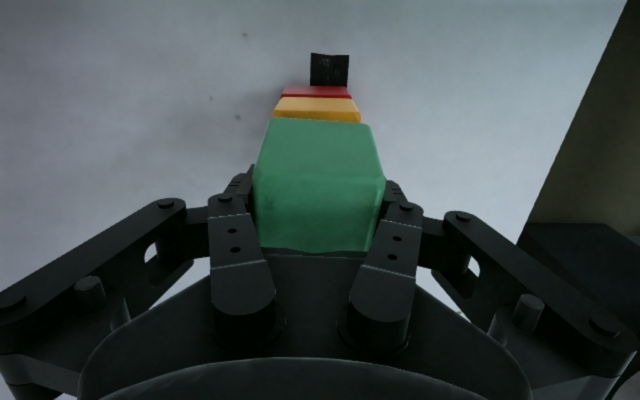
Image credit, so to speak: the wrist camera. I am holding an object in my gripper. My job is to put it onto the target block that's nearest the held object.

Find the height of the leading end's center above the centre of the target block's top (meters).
0.018 m
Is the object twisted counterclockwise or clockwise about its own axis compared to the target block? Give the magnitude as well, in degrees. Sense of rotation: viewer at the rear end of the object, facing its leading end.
clockwise, 3 degrees
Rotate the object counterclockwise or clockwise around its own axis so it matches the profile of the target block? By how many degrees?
counterclockwise, 3 degrees
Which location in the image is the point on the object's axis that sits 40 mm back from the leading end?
(315, 214)
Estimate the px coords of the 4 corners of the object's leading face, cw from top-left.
(269, 115), (371, 122), (356, 202), (271, 196)
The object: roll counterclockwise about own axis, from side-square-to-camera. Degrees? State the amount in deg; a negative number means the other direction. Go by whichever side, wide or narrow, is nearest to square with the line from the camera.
-3
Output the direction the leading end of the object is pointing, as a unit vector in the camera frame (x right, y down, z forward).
[0.00, -0.62, 0.78]
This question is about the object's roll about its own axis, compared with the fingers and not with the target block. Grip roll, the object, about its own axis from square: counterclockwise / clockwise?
clockwise
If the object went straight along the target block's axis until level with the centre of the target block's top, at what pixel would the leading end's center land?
(317, 151)
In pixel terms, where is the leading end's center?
(316, 162)
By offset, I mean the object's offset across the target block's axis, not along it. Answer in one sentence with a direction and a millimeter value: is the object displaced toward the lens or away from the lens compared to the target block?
It is displaced 2 mm toward the lens.
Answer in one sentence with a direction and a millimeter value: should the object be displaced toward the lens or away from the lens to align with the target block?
It should be displaced 2 mm away from the lens.
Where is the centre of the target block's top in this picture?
(315, 155)
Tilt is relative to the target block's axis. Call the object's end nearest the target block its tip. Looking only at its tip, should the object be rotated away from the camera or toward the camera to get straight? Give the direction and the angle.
Away from the camera, 12°
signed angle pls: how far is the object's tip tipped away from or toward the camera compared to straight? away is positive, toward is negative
-12°
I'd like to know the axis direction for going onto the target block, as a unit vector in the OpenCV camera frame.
[-0.01, -0.45, 0.89]
